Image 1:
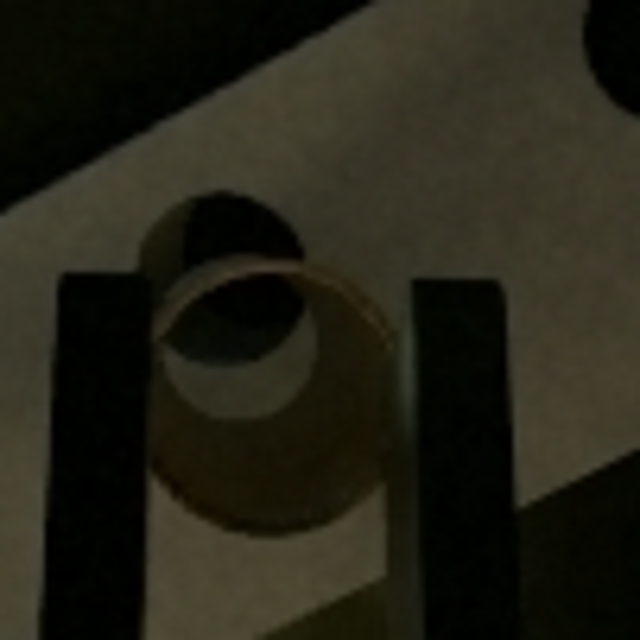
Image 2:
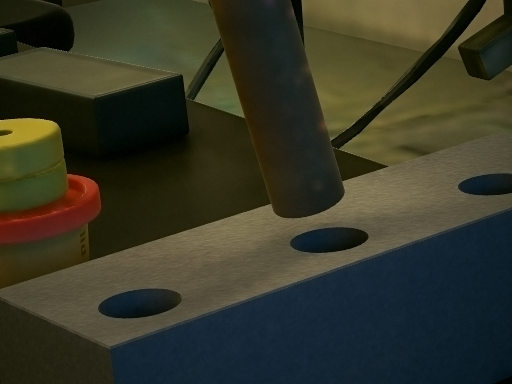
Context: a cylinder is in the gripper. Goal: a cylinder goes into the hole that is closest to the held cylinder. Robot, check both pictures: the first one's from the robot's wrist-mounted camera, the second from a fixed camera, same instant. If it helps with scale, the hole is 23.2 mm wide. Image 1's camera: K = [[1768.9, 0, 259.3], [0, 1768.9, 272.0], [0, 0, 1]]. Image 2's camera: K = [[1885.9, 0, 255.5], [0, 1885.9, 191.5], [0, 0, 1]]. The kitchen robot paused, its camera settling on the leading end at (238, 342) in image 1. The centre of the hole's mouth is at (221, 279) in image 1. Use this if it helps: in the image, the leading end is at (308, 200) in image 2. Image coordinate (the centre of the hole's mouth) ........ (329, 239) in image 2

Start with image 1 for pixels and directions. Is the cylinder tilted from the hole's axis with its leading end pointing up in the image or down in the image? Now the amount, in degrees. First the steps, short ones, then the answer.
Leading end at (238, 342)
50 mm back along its center line: (254, 368)
If it were straight, that would be at (160, 424)
The difference has a component of 56.3 px up in the image
At about 10.02 px/mm, that's 56.3 / 10.02 = 5.6 mm
Its back end leans asin(5.6 / 50) = 6° that way, so its leading end points down in the image
Answer: Down, 6°
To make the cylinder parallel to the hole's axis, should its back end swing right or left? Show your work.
Leading end at (238, 342)
50 mm back along its center line: (254, 368)
If it were straight, that would be at (160, 424)
The difference has a component of 91.5 px right
At about 10.05 px/mm, that's 91.5 / 10.05 = 9.1 mm
Its back end leans asin(9.1 / 50) = 10° that way, so its leading end points left
Answer: Left
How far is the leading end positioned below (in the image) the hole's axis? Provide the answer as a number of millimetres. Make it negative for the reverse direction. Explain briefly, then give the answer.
Leading end at (238, 342), hole at (221, 279)
Gap along the axis ≈ 10.8 mm
Pushed straight in, it lands at (251, 329)
Its miss has a component of 48.8 px down in the image
Scale that way ≈ 7.5 px/mm
Offset = 48.8 / 7.5 = 6.5 mm
Answer: 6.5
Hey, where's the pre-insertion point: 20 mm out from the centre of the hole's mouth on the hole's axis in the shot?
(194, 300)
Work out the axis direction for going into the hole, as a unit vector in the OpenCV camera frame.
[0.14, -0.12, 0.98]
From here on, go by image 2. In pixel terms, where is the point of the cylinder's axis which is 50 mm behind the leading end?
(263, 46)
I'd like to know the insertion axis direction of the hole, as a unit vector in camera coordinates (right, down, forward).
[0.10, 0.95, 0.28]
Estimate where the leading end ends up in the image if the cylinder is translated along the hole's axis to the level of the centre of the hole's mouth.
(312, 235)
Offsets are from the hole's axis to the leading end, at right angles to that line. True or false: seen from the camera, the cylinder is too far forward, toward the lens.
False
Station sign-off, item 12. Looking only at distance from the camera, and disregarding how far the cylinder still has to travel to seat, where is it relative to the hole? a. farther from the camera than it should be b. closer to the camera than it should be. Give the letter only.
a
